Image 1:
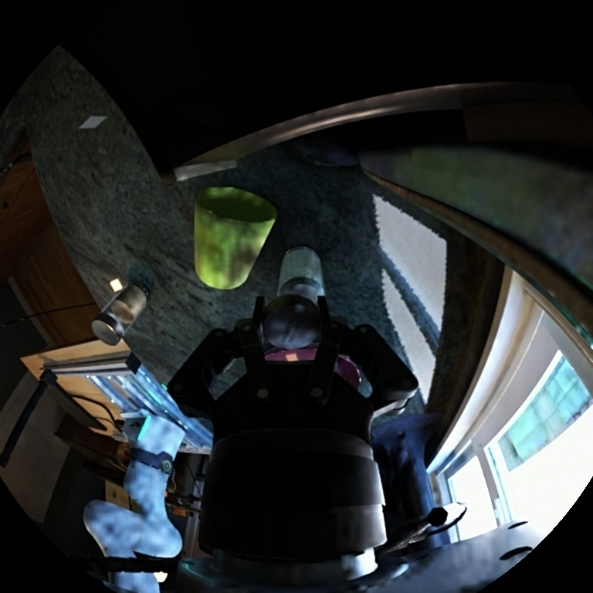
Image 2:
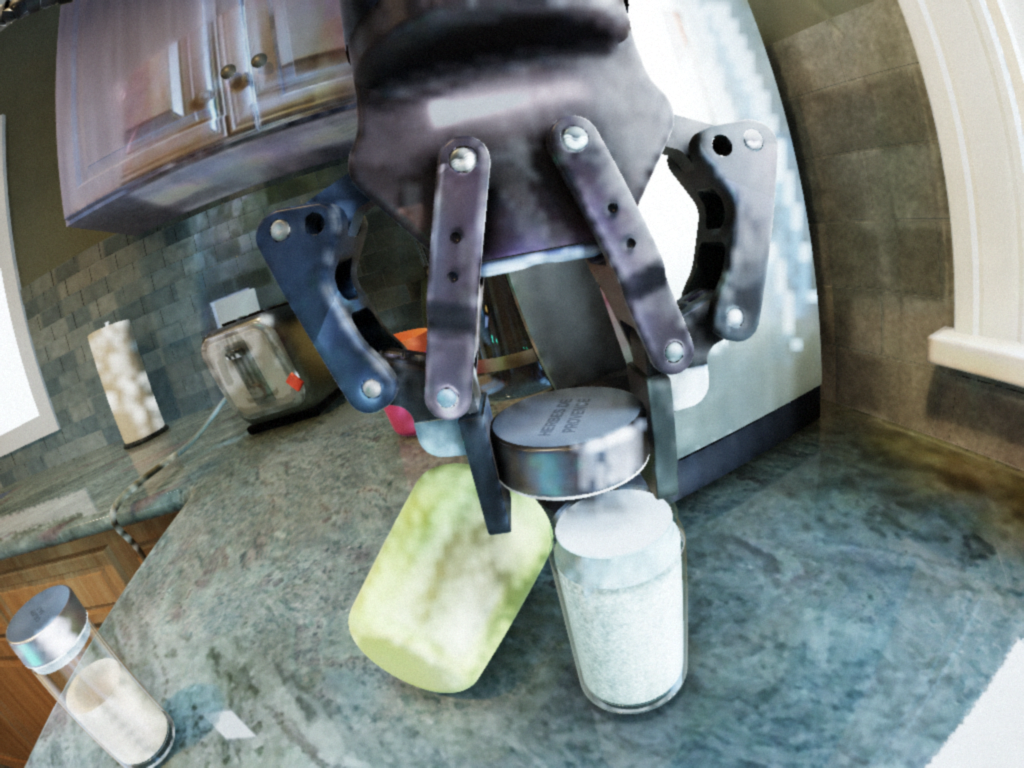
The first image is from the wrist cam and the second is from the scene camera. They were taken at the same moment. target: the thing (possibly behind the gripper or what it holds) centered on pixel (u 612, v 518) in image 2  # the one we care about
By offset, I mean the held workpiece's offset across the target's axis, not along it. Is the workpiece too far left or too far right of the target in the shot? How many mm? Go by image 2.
Left, 8.6 mm

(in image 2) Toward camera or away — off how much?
1.3 mm away from the camera.

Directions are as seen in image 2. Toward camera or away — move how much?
1.3 mm toward the camera.

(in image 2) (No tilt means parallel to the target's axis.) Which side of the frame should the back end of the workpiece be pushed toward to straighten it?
Left

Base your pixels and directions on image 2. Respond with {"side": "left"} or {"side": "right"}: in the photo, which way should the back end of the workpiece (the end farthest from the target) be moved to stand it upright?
{"side": "left"}
